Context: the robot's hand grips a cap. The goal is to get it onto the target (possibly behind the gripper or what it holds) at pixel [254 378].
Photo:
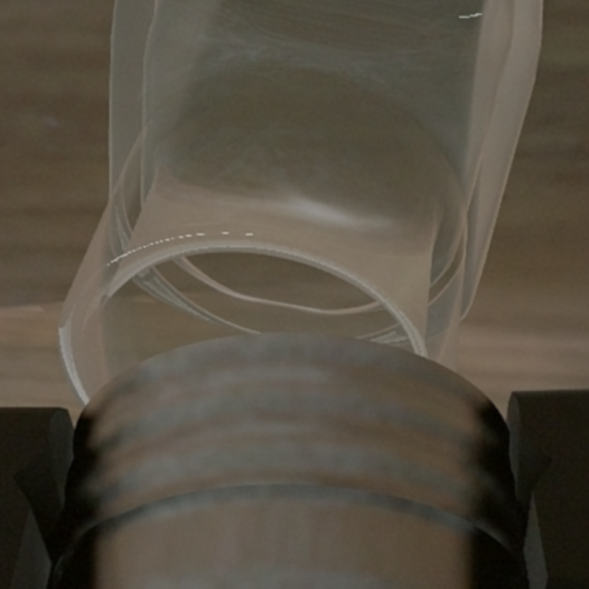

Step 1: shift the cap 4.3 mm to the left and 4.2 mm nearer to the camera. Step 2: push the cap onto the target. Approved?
No. Tilt the cap's back end 8.5° to the left and 7.3° nearer to the camera, pivoting on its leading end. Then make that move, and slide it straight on.
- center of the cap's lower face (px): [293, 464]
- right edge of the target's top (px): [451, 421]
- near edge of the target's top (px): [283, 225]
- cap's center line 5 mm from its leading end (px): [292, 524]
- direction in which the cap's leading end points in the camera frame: [-0.01, -0.77, 0.63]
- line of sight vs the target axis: 47.5°
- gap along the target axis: 3.8 mm
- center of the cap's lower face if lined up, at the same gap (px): [244, 416]
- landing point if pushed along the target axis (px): [301, 426]
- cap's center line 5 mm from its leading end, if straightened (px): [283, 518]
